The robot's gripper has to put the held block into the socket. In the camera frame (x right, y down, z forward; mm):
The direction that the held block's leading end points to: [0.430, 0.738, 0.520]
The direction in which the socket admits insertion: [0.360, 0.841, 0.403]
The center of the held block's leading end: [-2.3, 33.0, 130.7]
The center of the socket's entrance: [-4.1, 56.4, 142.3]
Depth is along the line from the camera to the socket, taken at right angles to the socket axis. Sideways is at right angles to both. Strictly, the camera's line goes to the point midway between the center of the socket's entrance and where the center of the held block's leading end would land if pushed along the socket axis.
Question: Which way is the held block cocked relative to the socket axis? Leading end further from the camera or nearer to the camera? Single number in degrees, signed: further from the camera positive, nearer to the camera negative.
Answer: +7

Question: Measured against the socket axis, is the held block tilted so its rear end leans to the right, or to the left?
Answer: left

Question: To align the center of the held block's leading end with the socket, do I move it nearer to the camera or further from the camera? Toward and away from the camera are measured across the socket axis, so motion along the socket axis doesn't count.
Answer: further

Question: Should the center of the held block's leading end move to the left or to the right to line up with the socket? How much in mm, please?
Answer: left, 10 mm
